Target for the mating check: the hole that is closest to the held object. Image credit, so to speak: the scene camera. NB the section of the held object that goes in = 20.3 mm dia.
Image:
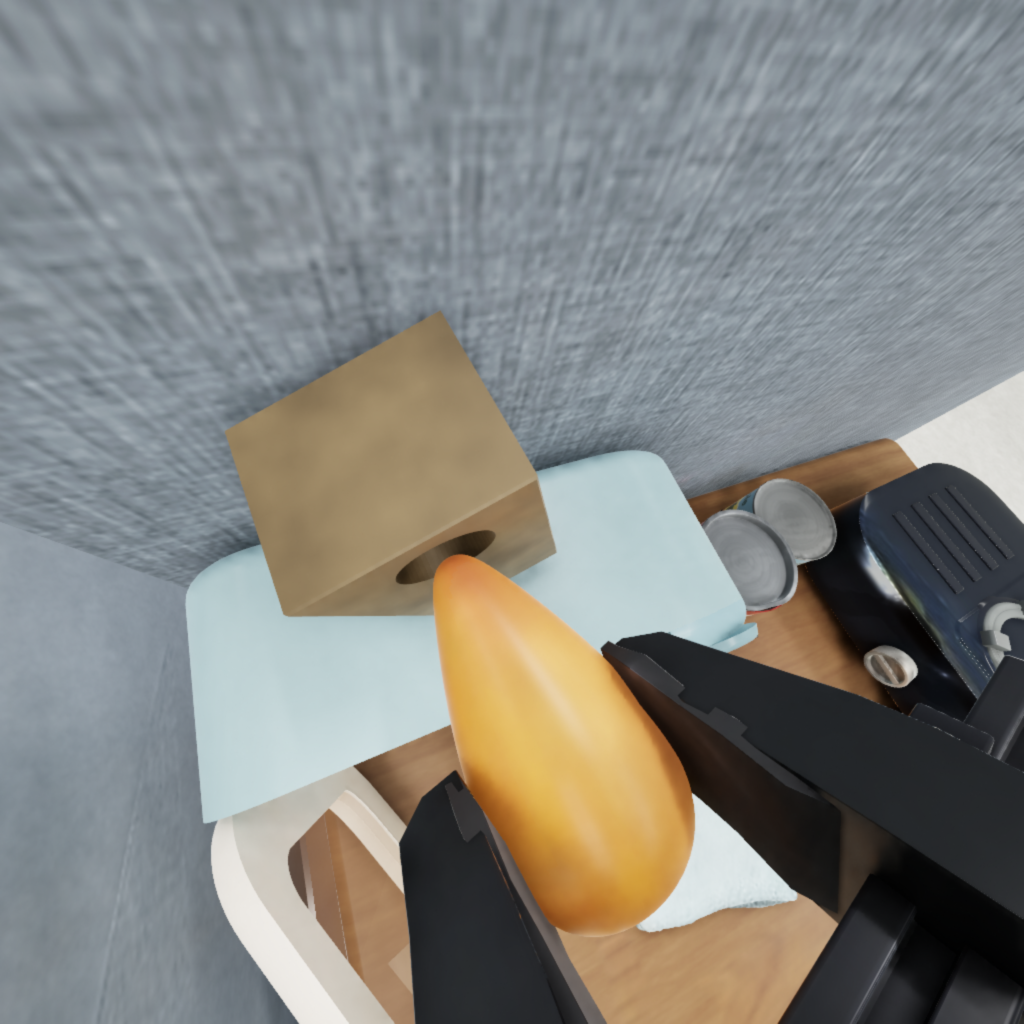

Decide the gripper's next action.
Tilt the held object's tail end 5° left, pivoting on its leading end. Shift the held object 4 mm away from the camera. Then push it straight in.

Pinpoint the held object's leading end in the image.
[447, 558]

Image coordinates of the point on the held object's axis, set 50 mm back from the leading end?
[604, 825]

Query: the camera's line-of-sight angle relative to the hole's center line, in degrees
75°

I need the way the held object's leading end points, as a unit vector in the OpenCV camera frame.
[-0.53, -0.80, 0.28]

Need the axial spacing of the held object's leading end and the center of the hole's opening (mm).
1 mm

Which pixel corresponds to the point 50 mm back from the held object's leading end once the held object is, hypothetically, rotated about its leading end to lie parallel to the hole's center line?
[581, 841]

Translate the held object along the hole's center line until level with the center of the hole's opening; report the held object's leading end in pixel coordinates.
[445, 553]

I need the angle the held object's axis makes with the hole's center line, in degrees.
5°
